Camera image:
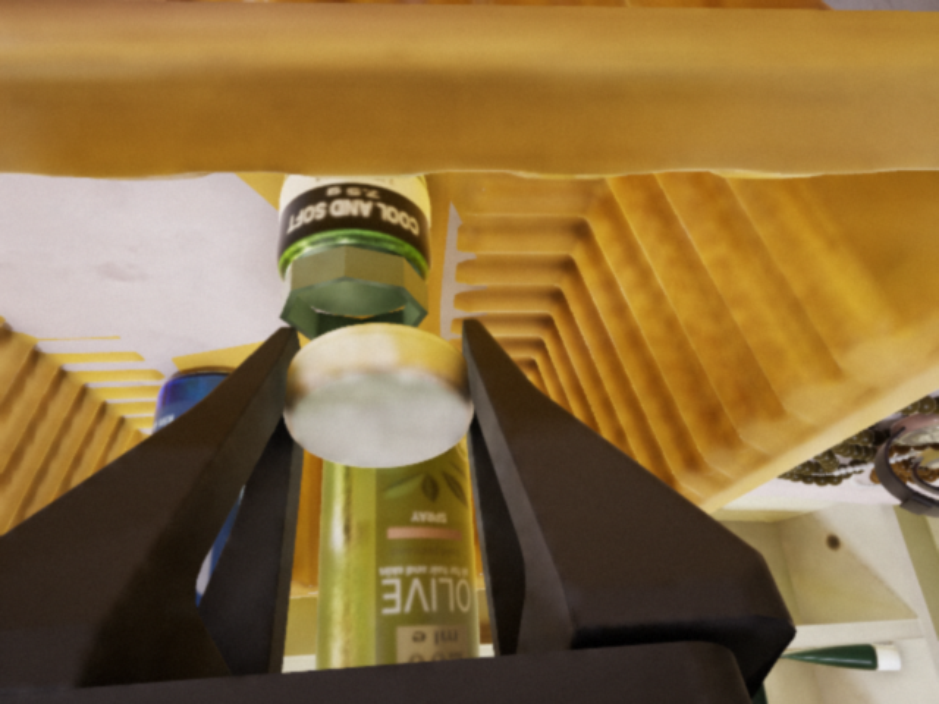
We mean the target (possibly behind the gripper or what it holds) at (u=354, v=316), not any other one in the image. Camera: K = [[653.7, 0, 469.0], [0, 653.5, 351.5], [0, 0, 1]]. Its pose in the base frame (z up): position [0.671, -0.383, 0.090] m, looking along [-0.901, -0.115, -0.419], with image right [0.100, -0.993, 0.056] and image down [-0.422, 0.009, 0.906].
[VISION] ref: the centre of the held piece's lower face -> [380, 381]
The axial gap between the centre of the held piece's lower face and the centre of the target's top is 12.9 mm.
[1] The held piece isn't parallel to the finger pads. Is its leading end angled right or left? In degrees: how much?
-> 0.3° left
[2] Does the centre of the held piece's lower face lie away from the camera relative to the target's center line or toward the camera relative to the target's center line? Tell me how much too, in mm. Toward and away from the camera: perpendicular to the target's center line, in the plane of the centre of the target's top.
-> 0 mm
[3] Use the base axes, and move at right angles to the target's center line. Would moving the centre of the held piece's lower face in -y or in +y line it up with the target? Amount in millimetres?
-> 5 mm +y
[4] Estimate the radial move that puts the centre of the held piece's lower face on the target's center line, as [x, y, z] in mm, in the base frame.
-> [0.7, 4.8, 0.0]
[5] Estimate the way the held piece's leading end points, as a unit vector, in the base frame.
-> [-0.23, 0.01, -0.97]
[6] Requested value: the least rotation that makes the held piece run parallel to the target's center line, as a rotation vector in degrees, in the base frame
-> [0, -14, 0]
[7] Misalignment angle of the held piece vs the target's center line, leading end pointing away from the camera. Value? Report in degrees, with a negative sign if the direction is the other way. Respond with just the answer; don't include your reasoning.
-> +13.6
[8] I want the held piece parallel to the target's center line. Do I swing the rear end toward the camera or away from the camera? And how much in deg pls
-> 13.6° away
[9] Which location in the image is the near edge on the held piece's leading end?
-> [382, 321]
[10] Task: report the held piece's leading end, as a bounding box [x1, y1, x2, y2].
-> [287, 321, 470, 429]
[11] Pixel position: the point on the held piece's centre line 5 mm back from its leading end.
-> [380, 404]
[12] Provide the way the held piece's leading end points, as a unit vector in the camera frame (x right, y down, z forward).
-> [-0.08, -0.78, 0.62]
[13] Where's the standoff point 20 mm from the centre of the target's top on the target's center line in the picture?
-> [352, 418]
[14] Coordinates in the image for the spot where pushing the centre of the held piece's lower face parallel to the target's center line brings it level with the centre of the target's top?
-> [380, 318]
